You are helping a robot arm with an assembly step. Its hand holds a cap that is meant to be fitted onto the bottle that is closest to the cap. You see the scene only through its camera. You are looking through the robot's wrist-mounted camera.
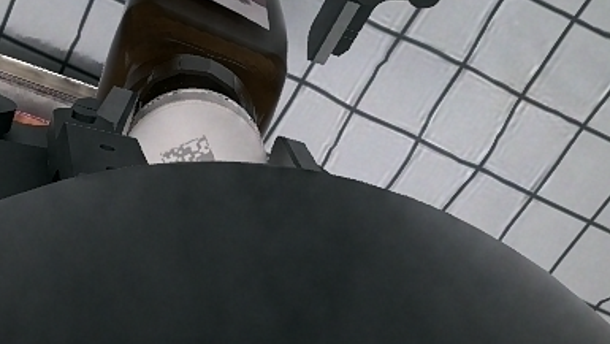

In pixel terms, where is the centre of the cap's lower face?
(192, 160)
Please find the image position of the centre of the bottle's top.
(189, 120)
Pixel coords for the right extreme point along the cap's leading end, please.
(264, 169)
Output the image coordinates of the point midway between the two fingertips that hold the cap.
(196, 157)
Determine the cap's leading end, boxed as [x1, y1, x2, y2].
[119, 88, 265, 232]
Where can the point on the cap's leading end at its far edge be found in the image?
(183, 232)
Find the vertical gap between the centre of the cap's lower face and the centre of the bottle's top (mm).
18
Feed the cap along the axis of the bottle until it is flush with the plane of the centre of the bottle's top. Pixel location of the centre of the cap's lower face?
(196, 126)
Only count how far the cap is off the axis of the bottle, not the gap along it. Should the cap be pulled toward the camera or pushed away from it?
pulled
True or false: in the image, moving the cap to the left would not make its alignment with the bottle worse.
True
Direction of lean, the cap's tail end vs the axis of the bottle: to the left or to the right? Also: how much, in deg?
3° right
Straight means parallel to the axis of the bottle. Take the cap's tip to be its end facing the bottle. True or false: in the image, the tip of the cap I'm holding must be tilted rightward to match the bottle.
True
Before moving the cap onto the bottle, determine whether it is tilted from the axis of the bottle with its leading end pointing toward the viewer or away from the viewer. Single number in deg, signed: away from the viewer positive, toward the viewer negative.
17
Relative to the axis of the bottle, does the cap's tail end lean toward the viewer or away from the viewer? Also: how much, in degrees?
17° toward
